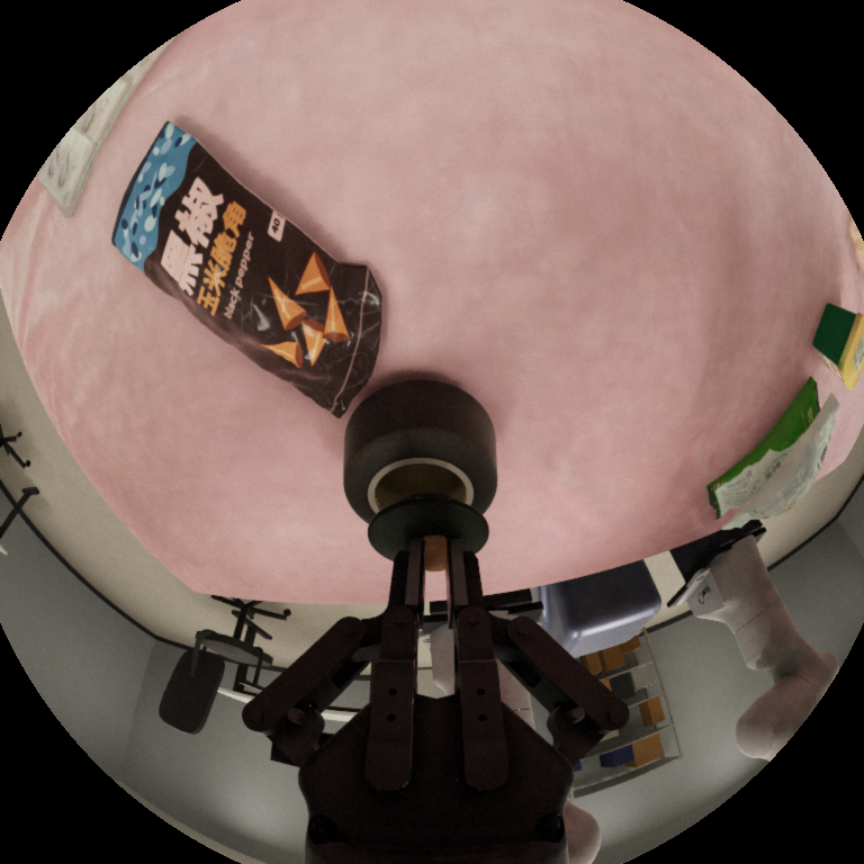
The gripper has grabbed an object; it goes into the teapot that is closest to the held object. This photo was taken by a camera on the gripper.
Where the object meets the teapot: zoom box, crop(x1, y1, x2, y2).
crop(320, 410, 490, 580)
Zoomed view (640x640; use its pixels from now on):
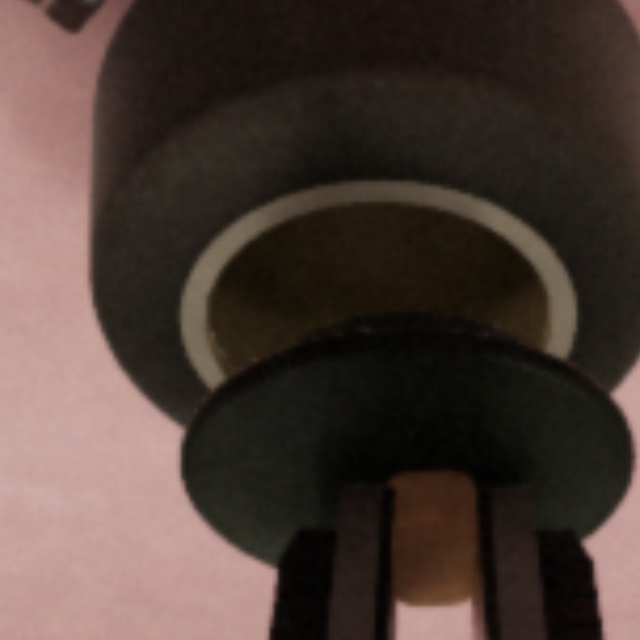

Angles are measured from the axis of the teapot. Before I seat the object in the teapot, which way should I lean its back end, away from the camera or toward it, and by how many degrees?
Toward the camera, by 2.9 degrees.

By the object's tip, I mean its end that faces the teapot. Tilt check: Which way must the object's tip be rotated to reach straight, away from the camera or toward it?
The tip must be rotated 2.9° away from the camera.

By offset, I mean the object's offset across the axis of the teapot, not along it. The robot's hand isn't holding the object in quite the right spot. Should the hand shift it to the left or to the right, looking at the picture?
It should shift it to the left.

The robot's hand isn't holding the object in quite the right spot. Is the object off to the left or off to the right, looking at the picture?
It's off to the right.

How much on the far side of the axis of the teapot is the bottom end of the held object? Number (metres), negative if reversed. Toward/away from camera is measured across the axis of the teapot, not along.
0.001
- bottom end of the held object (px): (406, 408)
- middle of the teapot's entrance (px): (378, 333)
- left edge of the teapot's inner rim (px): (205, 335)
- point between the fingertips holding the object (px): (435, 574)
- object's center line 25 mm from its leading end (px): (409, 564)
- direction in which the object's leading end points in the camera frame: [-0.02, -0.62, 0.79]
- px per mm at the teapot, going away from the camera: 4.7
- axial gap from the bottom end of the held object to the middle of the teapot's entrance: 0.014 m
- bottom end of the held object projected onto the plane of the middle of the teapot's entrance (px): (404, 336)
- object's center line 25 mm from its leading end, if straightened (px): (411, 559)
